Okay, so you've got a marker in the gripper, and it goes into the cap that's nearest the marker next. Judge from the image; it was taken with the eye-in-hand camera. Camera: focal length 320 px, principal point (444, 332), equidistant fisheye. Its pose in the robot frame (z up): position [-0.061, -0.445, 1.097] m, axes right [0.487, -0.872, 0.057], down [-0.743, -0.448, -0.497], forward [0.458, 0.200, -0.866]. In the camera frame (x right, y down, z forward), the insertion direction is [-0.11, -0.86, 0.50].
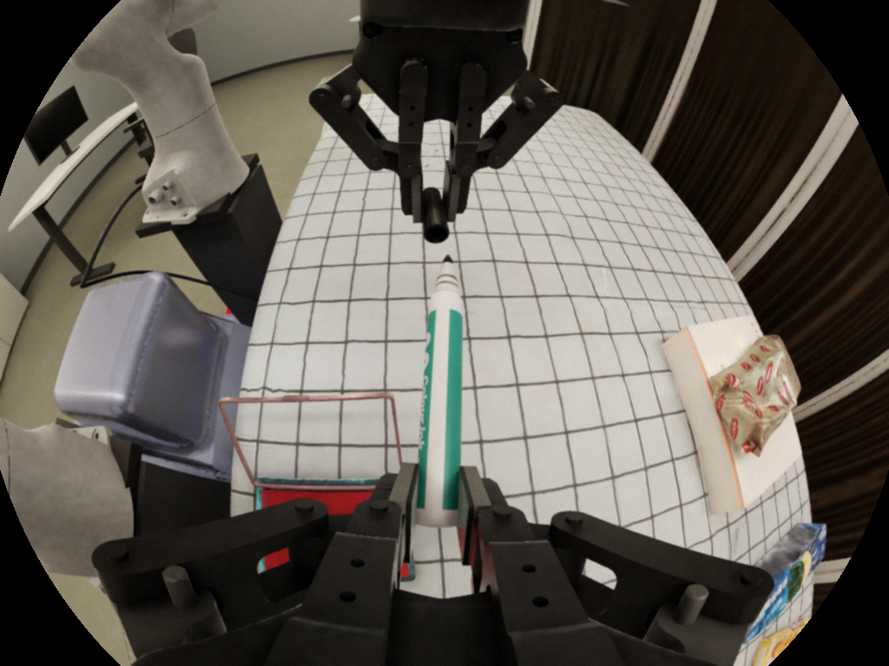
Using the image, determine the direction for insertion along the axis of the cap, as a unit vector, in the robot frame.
[0.81, 0.58, -0.01]
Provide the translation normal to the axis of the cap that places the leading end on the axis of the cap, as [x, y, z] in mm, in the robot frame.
[-2.1, 2.8, -7.8]
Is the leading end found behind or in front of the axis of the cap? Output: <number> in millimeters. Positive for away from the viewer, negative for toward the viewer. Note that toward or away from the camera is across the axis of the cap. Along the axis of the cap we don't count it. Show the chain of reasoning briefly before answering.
Leading end at (448, 255), cap at (436, 234)
Gap along the axis ≈ 25.9 mm
Pushed straight in, it lands at (442, 224)
Its miss has a component of 8.7 px toward the viewer
Scale that way ≈ 1.22 px/mm
Offset = 8.7 / 1.22 = 7.1 mm
Final answer: -7.1
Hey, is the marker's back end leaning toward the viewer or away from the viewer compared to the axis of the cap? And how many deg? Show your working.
Leading end at (448, 255)
50 mm back along its center line: (444, 335)
If it were straight, that would be at (460, 335)
The difference has a component of 1.3 px toward the viewer
At about 1.09 px/mm, that's 1.3 / 1.09 = 1.2 mm
Its back end leans asin(1.2 / 50) = 1° that way, so its leading end points away from the viewer
Final answer: Toward, 1°
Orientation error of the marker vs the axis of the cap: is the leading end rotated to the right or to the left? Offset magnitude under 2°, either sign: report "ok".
Right
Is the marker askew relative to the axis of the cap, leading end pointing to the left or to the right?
Right
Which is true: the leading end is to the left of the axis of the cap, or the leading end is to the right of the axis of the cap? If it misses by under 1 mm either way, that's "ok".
Right
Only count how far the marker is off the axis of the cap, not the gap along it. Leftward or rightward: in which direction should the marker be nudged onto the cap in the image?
Leftward
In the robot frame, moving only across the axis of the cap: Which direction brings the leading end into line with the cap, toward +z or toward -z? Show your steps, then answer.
Move to the right ≈ -4.7 mm, along [0.58, -0.80, 0.16]
Move away from the viewer ≈ 7.2 mm, along [0.08, -0.14, -0.99]
z: -4.7 × 0.16 + 7.2 × -0.99 = -7.9 mm
Final answer: -z
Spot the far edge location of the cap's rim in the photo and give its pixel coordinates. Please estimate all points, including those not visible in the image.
(437, 242)
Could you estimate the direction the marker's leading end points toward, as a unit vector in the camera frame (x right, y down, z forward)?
[0.04, -0.86, 0.51]
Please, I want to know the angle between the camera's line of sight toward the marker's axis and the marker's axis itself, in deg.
45°
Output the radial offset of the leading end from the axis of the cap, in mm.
8.5 mm
